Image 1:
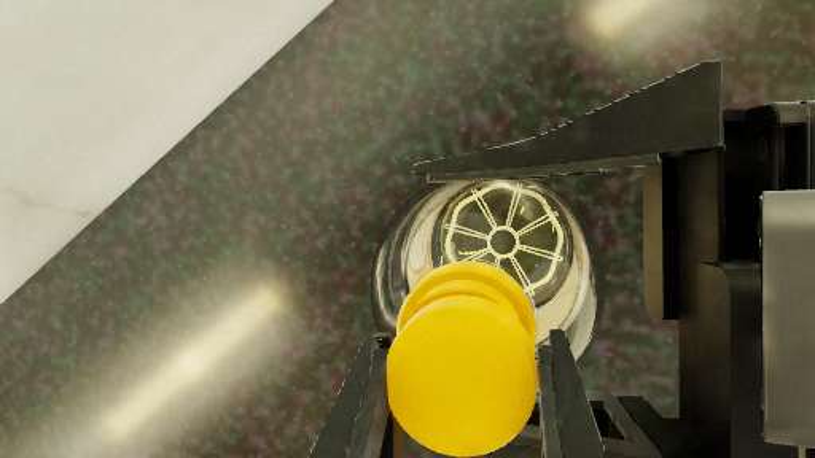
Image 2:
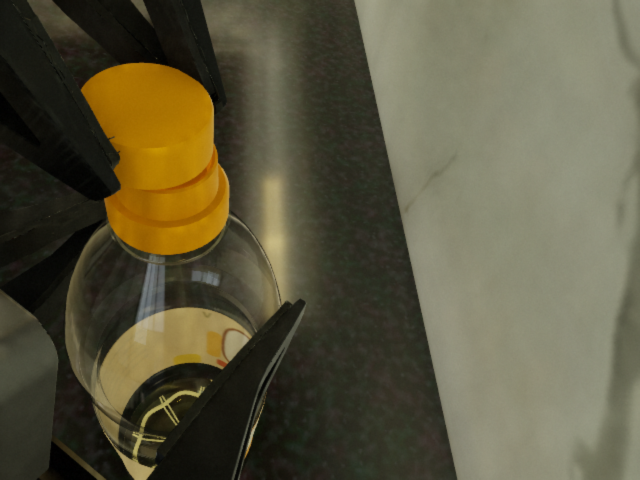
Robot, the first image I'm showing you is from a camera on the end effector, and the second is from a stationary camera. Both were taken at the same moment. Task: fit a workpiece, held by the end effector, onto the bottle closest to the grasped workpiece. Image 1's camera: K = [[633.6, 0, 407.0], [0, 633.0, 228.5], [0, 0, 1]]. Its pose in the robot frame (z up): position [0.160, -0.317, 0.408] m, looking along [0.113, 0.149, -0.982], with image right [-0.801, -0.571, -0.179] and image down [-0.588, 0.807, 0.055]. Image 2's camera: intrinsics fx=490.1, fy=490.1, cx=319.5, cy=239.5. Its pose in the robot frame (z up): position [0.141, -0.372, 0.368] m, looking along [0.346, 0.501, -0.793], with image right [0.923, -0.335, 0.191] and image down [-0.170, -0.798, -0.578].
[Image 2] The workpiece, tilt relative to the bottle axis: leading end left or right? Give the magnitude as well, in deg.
left, 1°
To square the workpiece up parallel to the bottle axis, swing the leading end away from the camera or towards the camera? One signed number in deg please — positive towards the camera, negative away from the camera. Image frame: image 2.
+1
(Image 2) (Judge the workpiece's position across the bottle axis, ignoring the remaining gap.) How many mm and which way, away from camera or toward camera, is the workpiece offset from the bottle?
1.7 mm away from the camera.
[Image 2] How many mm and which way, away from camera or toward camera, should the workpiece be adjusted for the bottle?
1.7 mm toward the camera.
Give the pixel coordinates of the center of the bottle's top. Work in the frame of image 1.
(459, 347)
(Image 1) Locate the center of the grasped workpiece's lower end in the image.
(464, 365)
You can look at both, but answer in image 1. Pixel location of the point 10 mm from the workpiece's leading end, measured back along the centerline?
(459, 379)
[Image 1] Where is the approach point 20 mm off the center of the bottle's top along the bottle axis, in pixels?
(448, 375)
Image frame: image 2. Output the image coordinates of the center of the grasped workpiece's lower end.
(150, 143)
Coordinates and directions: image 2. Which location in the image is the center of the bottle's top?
(165, 153)
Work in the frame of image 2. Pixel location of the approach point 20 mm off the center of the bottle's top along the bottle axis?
(159, 84)
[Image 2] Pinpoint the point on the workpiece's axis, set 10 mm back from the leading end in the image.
(147, 111)
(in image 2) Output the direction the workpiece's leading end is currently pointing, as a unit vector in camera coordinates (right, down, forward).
[-0.20, 0.57, 0.80]
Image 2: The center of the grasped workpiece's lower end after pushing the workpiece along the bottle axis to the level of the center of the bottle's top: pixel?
(151, 148)
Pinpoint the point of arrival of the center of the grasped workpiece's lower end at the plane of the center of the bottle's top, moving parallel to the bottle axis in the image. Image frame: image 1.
(465, 363)
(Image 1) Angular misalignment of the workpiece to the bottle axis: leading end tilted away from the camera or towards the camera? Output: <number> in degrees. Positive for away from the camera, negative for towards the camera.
+1
